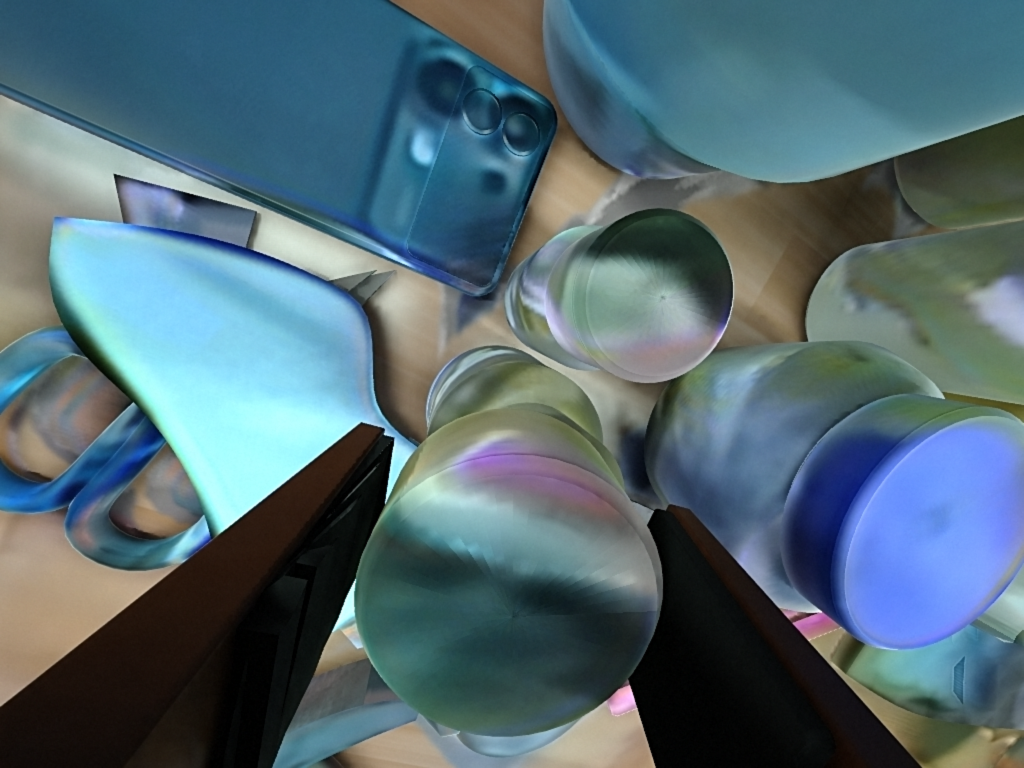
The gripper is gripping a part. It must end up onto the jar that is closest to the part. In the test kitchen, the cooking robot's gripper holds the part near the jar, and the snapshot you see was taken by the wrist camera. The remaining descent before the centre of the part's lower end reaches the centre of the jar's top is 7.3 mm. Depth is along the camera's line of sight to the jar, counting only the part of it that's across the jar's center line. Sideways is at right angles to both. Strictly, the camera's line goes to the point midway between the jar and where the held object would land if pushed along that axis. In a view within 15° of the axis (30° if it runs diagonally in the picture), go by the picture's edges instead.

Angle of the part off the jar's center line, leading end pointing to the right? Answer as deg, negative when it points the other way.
8.0
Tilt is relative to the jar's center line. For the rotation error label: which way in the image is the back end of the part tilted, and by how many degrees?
Left, 8.0°
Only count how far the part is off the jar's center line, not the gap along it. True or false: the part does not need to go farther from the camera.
False
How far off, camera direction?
5.2 mm too close to the camera.
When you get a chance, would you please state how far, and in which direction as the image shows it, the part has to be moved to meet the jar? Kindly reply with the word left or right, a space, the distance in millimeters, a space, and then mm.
right 10.1 mm
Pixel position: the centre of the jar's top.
(548, 504)
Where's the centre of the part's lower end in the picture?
(505, 524)
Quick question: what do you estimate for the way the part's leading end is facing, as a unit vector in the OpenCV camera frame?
[-0.05, -0.21, 0.98]
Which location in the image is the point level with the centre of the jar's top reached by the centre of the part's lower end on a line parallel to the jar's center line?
(499, 505)
